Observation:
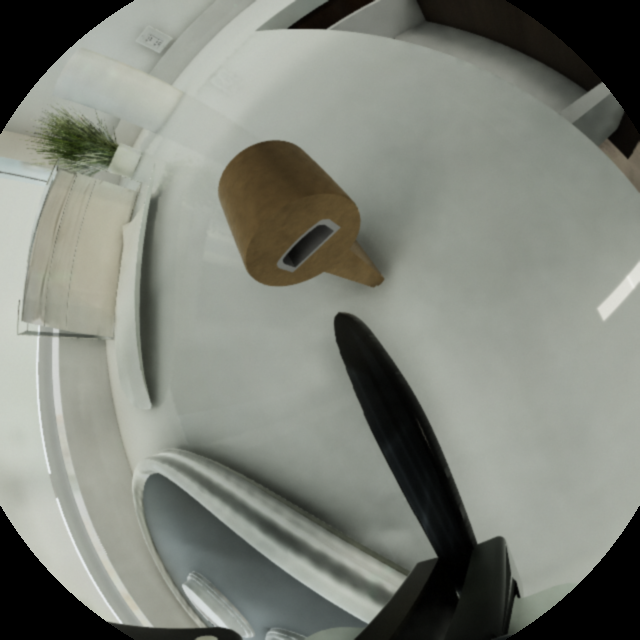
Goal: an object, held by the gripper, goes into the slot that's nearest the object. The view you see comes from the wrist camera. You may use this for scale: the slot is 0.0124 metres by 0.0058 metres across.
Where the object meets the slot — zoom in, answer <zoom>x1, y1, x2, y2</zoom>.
<zoom>190, 150, 470, 430</zoom>
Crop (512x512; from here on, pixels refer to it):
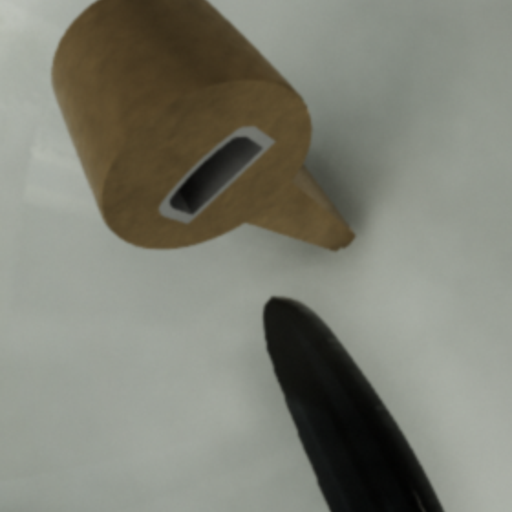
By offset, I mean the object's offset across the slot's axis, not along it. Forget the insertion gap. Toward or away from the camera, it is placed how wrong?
Too far away from the camera
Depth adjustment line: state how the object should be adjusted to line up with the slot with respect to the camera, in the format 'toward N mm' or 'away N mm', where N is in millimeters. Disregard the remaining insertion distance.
toward 14.2 mm
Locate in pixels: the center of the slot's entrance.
(213, 175)
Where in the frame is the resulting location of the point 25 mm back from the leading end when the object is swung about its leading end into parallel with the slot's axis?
(368, 467)
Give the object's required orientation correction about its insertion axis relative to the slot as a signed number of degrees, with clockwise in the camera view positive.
9.7°
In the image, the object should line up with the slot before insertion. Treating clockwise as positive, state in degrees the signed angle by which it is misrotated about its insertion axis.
-9.7°
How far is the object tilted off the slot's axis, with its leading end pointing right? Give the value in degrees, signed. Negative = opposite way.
1.2
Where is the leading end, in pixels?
(272, 299)
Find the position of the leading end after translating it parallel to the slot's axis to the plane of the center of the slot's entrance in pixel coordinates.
(233, 233)
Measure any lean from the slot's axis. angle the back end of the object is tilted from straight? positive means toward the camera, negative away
+1.5°
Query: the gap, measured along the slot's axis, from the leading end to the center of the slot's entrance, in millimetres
11.8 mm
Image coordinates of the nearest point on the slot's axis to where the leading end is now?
(260, 252)
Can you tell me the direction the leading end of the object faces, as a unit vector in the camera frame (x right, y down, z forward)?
[-0.42, -0.82, 0.38]
